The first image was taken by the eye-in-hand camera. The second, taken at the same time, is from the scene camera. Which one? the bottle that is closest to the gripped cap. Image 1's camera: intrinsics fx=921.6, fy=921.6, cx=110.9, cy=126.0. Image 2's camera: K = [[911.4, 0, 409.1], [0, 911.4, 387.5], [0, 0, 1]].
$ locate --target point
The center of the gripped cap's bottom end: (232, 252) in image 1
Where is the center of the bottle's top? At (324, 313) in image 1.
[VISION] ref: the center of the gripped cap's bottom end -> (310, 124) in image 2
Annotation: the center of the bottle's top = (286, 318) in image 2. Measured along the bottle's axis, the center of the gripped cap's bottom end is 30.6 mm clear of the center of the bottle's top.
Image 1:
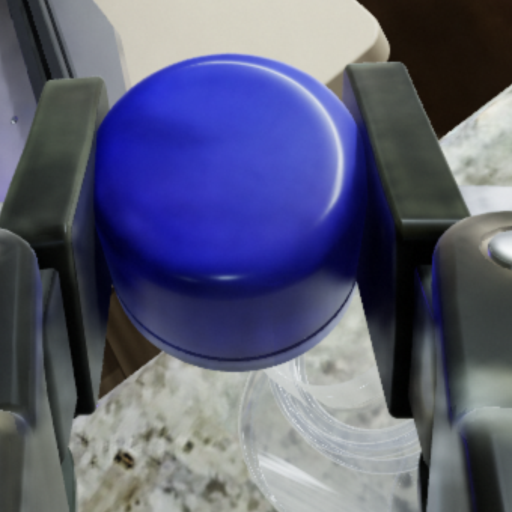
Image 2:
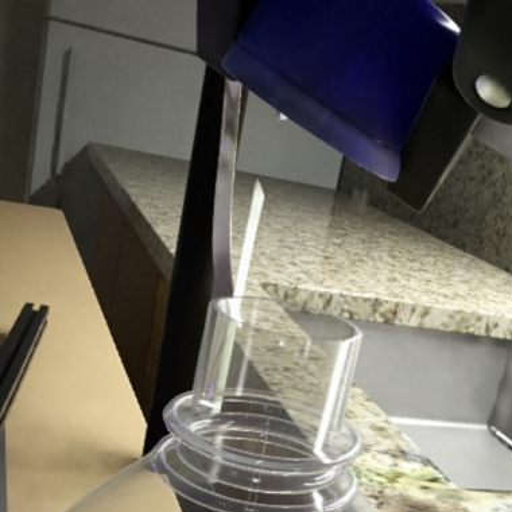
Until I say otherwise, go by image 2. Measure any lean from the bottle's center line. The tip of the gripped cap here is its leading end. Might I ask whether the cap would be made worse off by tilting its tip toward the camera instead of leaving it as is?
No
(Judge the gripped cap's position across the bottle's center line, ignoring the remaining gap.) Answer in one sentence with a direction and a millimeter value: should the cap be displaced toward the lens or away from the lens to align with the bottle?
It should be displaced 2 mm away from the lens.
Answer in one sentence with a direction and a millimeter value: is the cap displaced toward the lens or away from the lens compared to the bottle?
It is displaced 2 mm toward the lens.
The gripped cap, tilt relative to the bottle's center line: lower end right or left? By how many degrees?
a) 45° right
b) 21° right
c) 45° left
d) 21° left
d
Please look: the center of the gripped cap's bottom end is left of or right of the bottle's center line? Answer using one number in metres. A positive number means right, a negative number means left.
-0.002
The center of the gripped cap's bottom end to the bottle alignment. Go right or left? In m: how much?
0.002 m right
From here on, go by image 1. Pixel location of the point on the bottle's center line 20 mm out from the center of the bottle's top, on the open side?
(275, 264)
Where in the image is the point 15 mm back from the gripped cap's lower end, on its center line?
(226, 193)
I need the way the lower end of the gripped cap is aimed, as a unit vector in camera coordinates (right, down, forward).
[0.15, 0.56, 0.82]
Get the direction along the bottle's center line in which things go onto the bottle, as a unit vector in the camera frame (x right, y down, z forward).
[0.50, 0.48, 0.73]
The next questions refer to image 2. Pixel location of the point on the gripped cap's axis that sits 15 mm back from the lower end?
(364, 36)
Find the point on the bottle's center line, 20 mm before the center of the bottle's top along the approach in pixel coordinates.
(310, 196)
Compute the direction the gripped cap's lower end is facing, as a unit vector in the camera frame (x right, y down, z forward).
[-0.56, 0.80, 0.24]
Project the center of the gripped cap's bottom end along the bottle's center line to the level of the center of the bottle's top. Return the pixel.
(273, 318)
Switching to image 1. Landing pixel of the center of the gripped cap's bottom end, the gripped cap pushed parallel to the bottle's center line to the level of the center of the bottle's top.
(315, 330)
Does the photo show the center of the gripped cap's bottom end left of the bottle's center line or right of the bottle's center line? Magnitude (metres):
0.002 m left
